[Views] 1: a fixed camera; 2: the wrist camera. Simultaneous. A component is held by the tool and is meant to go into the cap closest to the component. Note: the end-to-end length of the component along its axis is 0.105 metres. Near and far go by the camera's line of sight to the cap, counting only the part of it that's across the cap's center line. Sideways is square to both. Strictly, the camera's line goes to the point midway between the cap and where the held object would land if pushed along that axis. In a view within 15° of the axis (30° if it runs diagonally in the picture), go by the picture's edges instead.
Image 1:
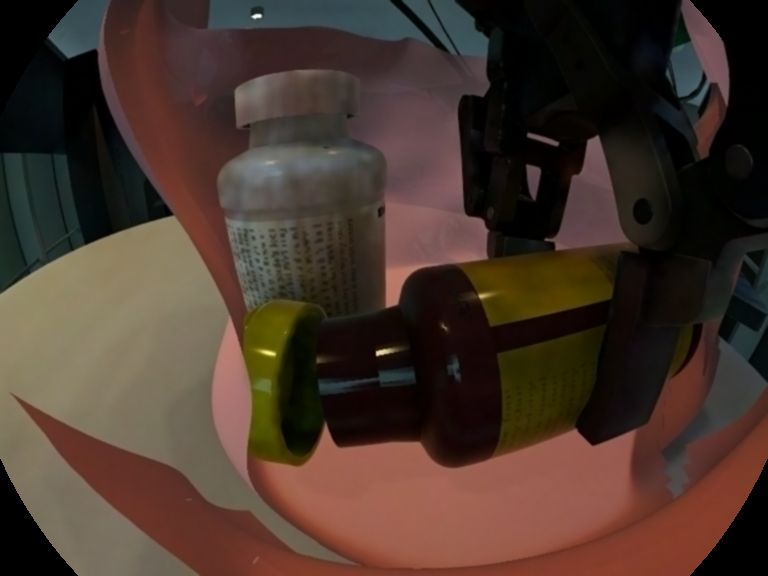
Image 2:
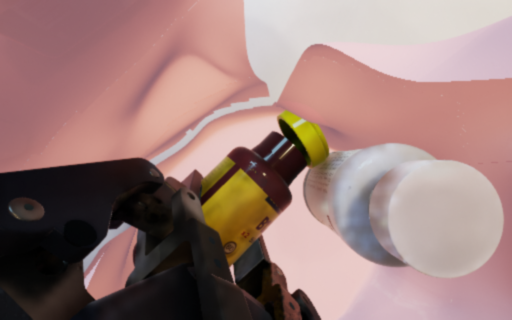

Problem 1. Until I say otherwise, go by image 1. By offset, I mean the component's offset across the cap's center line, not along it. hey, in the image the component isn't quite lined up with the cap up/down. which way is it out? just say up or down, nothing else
up
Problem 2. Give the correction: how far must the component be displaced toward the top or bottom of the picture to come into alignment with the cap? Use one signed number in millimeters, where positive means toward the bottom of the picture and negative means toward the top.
+1.2 mm
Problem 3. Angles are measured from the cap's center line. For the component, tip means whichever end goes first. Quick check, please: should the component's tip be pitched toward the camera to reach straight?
No
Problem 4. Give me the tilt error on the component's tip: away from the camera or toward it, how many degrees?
Toward the camera, 3°
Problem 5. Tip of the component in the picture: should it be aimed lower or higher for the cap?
higher
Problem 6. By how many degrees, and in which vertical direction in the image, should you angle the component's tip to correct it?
13° up
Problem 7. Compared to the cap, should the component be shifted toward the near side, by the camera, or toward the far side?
Toward the near side, 1.2 mm.
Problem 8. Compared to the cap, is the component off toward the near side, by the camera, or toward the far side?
Toward the far side, 1.2 mm.
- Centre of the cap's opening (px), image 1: (311, 385)
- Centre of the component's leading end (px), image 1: (333, 383)
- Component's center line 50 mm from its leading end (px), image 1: (528, 348)
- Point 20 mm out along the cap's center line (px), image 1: (394, 394)
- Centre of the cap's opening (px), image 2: (294, 142)
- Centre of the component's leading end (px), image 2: (288, 149)
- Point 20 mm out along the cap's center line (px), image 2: (267, 159)
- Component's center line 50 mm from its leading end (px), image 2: (231, 206)
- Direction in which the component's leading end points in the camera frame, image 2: [0.71, -0.70, 0.13]
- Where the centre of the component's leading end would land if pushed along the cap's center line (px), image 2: (295, 144)
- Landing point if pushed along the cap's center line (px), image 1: (313, 380)
